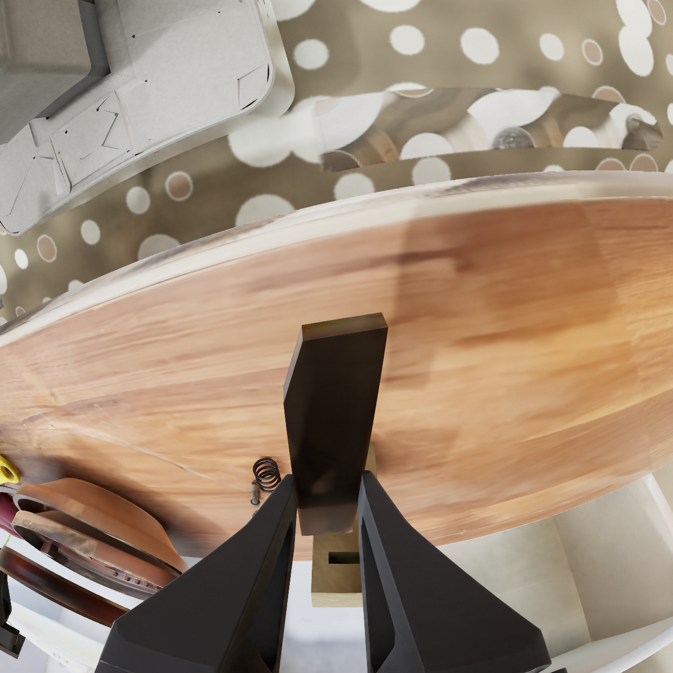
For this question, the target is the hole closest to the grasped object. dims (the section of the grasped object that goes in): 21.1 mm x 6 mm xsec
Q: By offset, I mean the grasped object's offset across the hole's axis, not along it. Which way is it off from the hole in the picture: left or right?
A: Left
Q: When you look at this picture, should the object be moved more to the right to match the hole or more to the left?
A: right
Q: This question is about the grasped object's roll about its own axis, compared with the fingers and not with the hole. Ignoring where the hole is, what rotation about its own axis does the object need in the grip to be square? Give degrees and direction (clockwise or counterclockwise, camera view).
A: 7° clockwise
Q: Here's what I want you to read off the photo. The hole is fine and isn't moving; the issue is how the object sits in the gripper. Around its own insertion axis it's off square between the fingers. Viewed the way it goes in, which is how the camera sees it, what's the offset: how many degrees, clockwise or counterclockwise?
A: 7 degrees counterclockwise
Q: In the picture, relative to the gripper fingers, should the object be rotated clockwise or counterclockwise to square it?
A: It should be rotated clockwise.
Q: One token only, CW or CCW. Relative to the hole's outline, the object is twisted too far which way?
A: CCW
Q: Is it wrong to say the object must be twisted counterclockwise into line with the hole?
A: Yes
